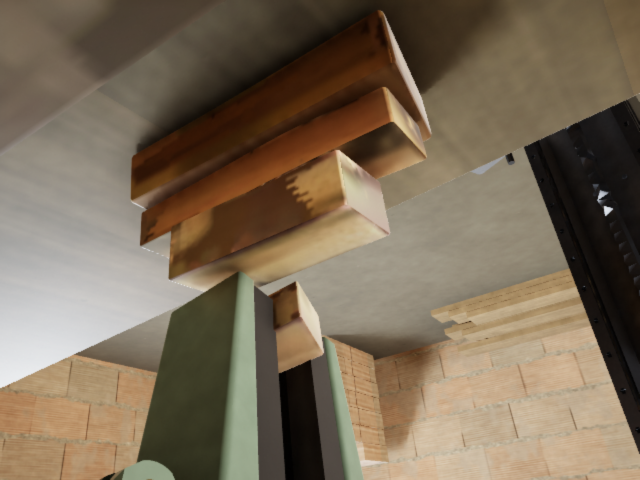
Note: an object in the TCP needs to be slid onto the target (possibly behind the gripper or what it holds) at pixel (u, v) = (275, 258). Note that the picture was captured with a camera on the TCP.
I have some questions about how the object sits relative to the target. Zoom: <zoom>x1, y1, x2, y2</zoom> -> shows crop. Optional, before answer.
<zoom>110, 130, 450, 470</zoom>
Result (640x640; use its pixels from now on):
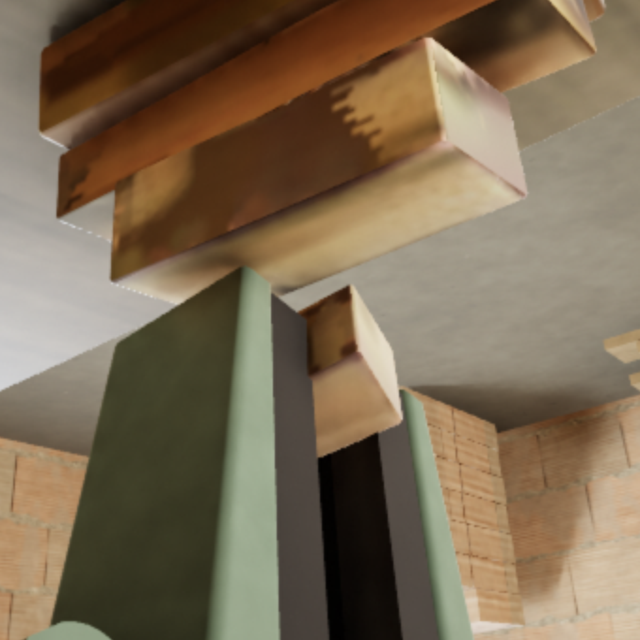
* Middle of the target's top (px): (311, 242)
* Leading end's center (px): (310, 344)
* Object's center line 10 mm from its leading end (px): (314, 405)
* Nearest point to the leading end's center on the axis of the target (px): (313, 272)
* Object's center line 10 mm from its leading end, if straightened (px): (314, 417)
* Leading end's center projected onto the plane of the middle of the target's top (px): (308, 317)

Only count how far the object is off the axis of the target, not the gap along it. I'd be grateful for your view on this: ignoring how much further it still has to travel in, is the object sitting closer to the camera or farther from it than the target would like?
farther

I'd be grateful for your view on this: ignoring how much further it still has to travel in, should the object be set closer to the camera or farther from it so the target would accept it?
closer

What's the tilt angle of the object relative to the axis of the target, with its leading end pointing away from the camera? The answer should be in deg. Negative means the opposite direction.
18.5

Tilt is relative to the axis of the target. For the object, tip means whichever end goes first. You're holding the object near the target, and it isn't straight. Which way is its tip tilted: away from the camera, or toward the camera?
away

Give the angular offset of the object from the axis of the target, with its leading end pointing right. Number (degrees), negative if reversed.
-0.9
